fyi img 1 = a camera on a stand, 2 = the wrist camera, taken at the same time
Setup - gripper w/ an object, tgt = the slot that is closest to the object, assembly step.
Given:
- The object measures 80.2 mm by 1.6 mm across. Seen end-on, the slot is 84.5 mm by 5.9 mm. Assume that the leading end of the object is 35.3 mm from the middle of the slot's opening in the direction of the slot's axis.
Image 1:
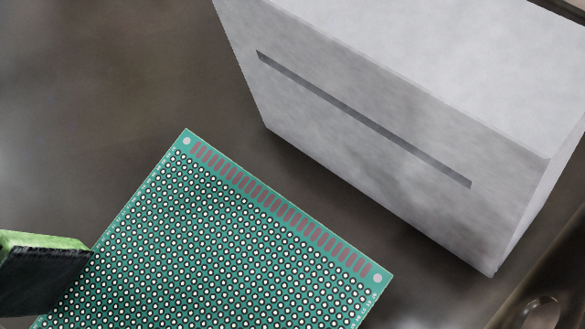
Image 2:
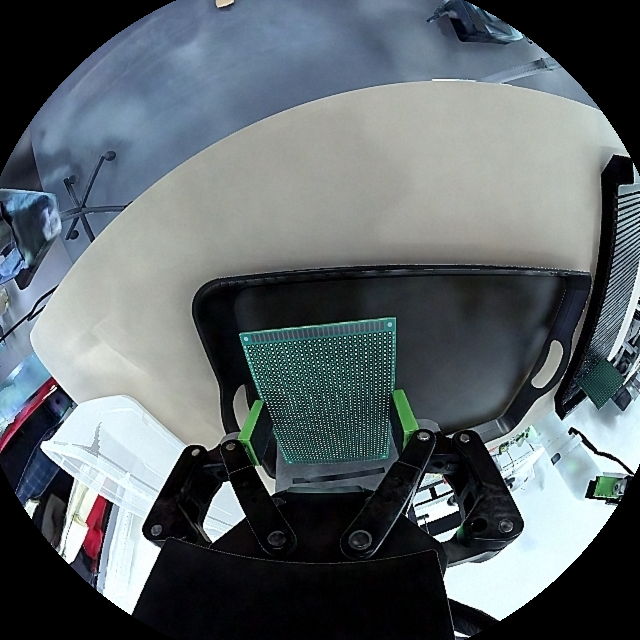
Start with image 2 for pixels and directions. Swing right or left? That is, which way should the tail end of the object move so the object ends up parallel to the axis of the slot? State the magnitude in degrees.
1 degree right

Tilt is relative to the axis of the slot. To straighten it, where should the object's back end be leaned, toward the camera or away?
It should be leaned toward the camera.

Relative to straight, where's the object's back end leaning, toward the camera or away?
It's leaning away from the camera.

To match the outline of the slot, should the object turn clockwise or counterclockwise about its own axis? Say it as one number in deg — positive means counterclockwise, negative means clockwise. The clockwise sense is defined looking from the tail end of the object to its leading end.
5

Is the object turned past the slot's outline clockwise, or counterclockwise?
clockwise
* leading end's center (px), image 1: (283, 196)
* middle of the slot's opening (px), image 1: (354, 114)
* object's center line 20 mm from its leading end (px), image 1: (243, 250)
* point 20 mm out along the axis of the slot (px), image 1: (315, 160)
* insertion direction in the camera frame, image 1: [0.63, -0.74, 0.24]
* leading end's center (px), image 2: (336, 462)
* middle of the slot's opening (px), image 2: (338, 477)
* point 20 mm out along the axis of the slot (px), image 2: (337, 469)
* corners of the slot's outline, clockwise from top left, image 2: (292, 478), (384, 467), (385, 472), (292, 483)
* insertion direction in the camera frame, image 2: [0.11, 0.85, 0.52]
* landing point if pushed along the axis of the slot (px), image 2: (339, 477)
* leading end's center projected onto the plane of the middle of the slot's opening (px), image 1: (354, 113)
